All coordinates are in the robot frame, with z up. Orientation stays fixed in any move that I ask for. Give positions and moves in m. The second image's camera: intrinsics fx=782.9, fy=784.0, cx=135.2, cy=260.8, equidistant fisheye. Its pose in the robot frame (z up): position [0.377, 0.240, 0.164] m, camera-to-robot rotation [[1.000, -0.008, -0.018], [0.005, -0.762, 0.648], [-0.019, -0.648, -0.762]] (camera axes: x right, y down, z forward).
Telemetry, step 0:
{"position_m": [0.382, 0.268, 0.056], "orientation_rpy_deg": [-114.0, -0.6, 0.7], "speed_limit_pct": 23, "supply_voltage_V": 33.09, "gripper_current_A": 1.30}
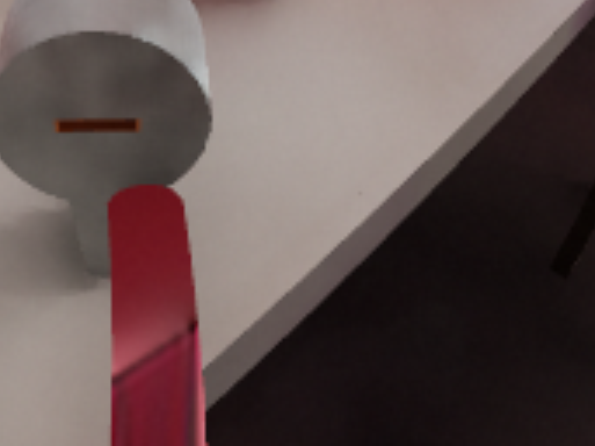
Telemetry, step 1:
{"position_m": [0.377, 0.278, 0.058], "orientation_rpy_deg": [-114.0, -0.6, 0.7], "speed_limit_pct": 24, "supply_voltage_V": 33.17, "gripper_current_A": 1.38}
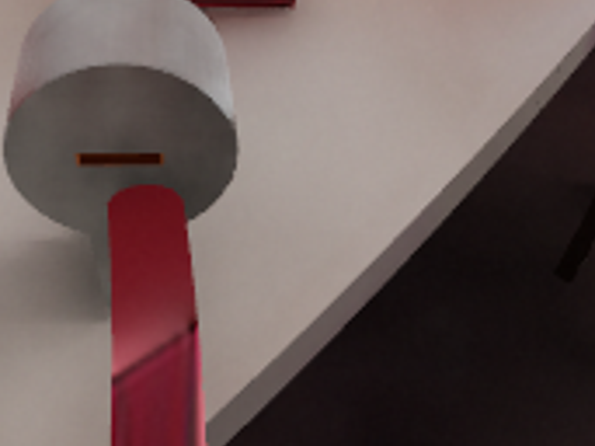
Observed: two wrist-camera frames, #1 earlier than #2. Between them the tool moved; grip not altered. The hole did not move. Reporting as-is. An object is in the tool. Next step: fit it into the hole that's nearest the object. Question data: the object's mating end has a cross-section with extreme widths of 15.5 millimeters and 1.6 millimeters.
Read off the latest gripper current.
1.38 A
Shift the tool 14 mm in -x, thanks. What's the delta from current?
[-0.014, 0.000, 0.000]
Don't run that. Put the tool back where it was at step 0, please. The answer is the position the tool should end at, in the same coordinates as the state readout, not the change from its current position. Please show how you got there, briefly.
Now at [0.377, 0.278, 0.058]
Move by [0.005, -0.010, -0.002]
x: 0.377 + 0.005 = 0.382
y: 0.278 - 0.010 = 0.268
z: 0.058 - 0.002 = 0.056
=> [0.382, 0.268, 0.056]
